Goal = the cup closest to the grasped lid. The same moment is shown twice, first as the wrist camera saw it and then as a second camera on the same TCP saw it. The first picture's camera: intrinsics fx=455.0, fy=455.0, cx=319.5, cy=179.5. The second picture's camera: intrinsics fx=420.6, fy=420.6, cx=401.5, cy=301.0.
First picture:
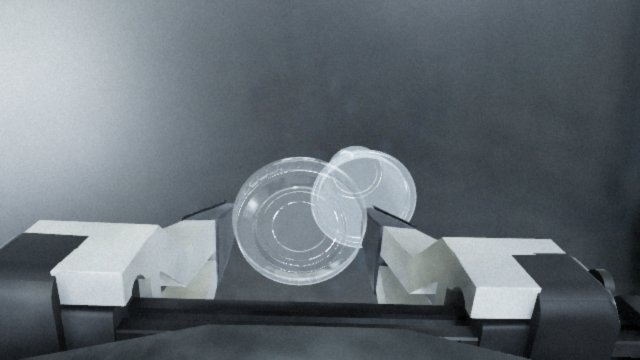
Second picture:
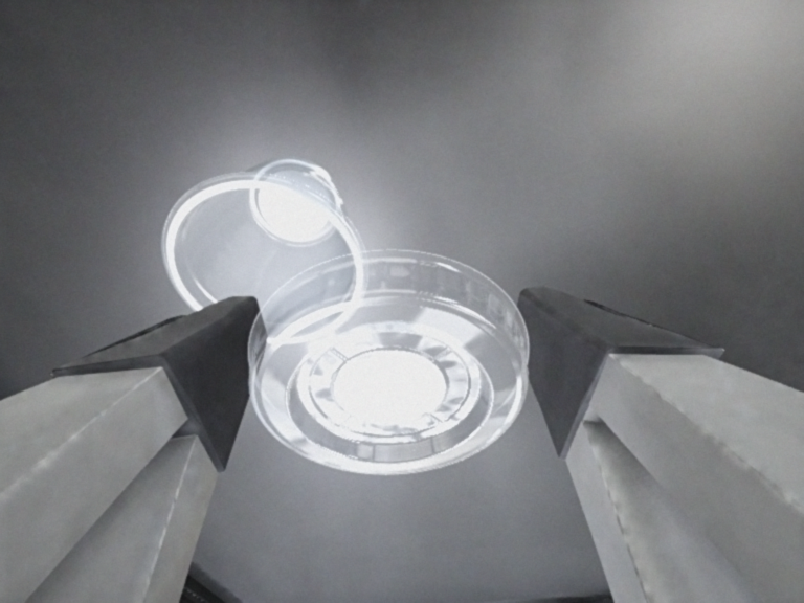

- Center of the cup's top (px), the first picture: (363, 201)
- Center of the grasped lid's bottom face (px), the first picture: (300, 221)
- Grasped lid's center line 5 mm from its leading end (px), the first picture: (300, 227)
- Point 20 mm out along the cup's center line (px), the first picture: (370, 223)
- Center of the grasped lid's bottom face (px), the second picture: (389, 368)
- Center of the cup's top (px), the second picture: (267, 273)
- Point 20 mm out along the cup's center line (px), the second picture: (243, 336)
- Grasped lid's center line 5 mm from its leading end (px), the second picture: (390, 391)
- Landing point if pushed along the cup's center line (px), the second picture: (388, 280)
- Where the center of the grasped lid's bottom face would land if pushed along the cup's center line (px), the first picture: (300, 192)

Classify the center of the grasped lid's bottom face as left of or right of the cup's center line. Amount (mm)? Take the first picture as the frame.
Left, 24.9 mm

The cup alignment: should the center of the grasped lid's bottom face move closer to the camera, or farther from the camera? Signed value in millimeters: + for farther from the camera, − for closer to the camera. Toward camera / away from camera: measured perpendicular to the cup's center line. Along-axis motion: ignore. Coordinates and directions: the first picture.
8.2

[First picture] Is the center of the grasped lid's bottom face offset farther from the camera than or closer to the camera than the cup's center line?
Closer
